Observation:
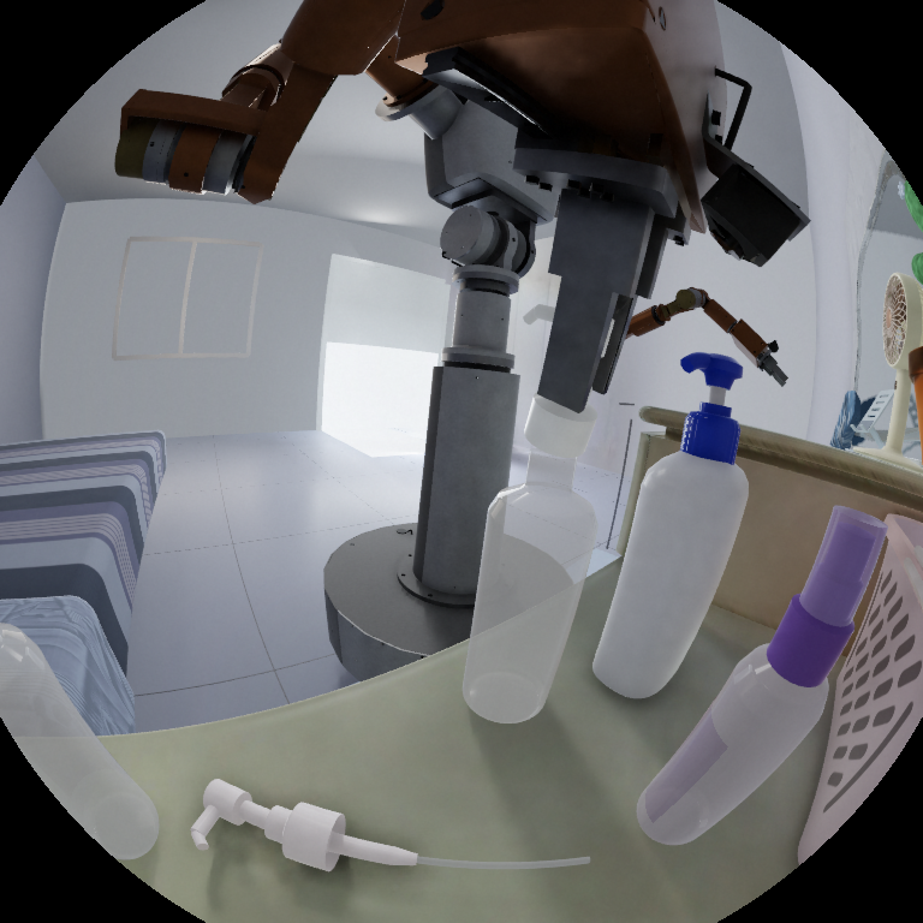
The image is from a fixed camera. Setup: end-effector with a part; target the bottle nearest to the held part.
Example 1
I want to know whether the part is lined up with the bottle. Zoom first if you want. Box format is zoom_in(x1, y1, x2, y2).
zoom_in(500, 410, 650, 560)
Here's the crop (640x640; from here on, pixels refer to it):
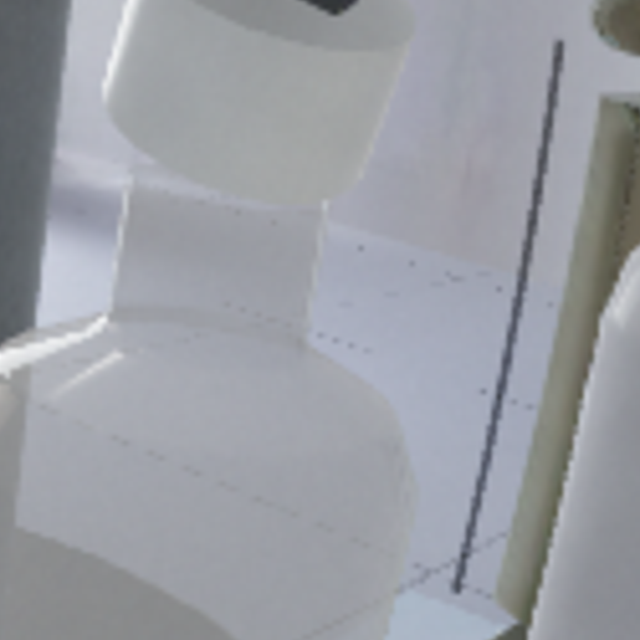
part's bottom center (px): [234, 129]
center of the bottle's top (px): [206, 327]
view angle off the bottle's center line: 75°
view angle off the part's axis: 64°
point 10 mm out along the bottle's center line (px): [223, 223]
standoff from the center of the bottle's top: 19 mm
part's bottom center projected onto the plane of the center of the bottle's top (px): [204, 325]

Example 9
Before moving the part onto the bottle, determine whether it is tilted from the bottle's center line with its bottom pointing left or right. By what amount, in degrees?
left, 7°

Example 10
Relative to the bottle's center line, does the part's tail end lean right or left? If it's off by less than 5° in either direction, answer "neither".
right

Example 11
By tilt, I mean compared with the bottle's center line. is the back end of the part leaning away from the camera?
no

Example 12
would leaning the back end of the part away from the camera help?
yes
